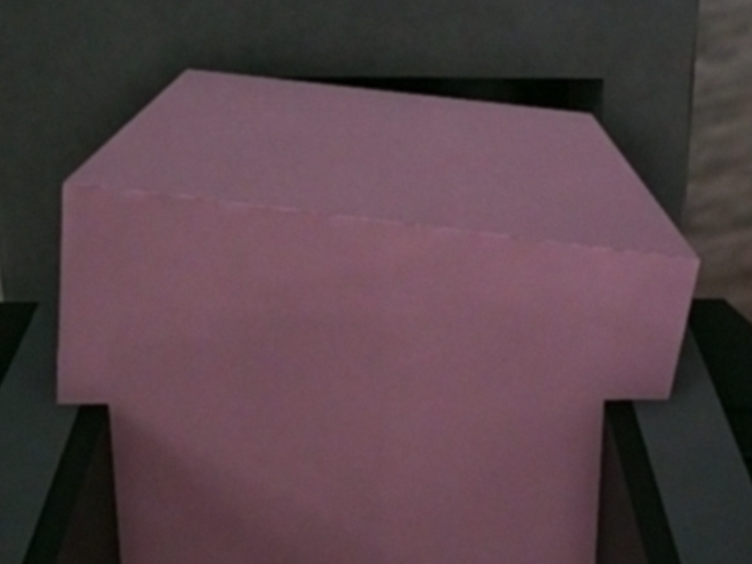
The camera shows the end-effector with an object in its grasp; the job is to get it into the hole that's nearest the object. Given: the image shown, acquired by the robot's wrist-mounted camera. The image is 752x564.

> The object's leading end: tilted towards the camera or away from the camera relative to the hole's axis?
Away

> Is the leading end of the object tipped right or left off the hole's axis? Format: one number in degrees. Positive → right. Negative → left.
-1

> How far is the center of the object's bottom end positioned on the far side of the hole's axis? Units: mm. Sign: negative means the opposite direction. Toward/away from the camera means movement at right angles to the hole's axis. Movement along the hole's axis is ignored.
-0.7

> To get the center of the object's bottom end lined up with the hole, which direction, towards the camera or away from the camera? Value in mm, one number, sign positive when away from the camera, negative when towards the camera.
0.7

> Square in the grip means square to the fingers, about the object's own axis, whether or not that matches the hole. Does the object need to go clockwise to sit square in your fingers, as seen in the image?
No

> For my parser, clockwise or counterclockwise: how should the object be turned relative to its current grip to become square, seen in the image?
counterclockwise

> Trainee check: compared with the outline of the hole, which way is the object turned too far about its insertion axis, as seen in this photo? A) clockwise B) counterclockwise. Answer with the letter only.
A

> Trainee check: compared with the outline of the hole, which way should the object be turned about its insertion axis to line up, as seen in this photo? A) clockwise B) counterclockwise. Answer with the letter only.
B

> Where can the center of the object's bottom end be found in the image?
(371, 284)

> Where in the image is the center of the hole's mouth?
(402, 271)

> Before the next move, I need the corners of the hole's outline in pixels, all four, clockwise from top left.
(189, 78), (609, 72), (593, 445), (217, 449)

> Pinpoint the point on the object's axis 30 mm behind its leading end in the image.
(365, 470)

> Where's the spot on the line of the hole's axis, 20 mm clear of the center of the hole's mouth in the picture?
(401, 379)

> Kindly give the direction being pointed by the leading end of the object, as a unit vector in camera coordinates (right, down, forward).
[-0.01, -0.26, 0.97]

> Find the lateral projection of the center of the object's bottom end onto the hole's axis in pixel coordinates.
(402, 292)

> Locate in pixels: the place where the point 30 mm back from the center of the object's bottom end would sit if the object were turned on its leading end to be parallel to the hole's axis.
(357, 484)

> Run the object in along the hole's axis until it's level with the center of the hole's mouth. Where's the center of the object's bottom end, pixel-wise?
(373, 264)
